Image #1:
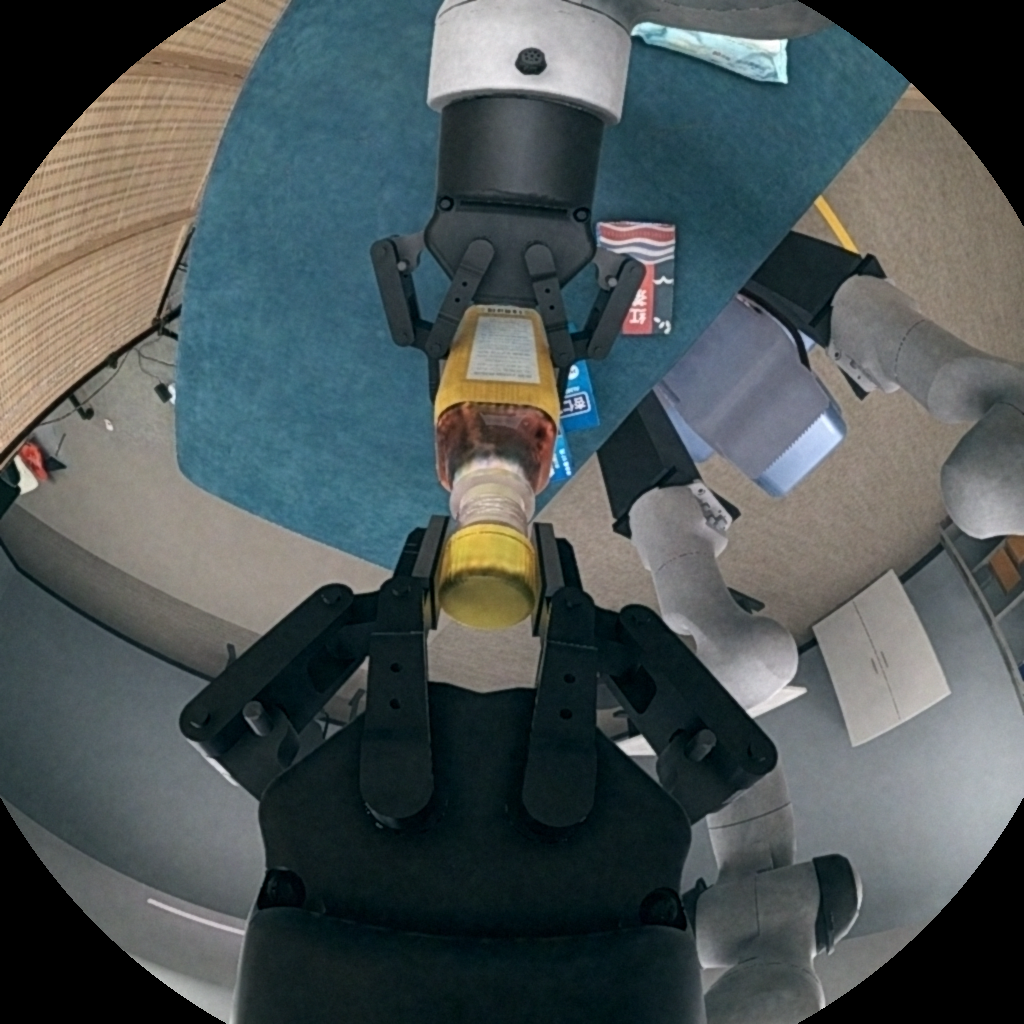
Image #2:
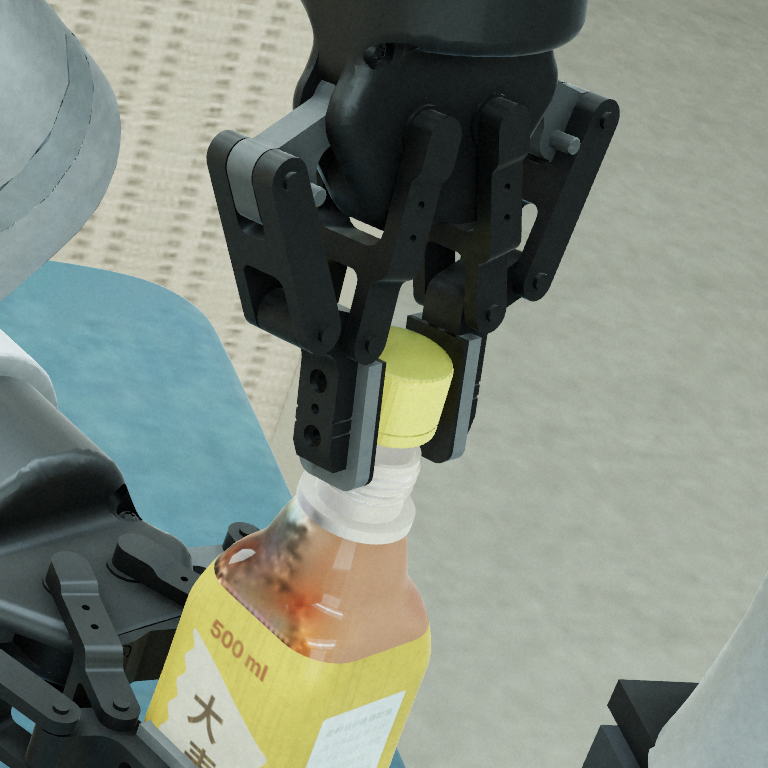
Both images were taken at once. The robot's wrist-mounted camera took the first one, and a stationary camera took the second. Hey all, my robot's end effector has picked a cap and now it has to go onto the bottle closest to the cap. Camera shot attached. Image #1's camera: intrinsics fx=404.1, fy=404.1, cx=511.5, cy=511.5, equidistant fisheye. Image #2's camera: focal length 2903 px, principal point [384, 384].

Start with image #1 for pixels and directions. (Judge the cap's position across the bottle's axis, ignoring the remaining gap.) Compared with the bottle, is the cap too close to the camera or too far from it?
Too close

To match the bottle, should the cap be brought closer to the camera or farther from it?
Farther

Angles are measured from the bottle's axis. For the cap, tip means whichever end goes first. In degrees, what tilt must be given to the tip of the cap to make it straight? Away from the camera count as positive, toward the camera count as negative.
-2.4°

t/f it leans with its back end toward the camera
true
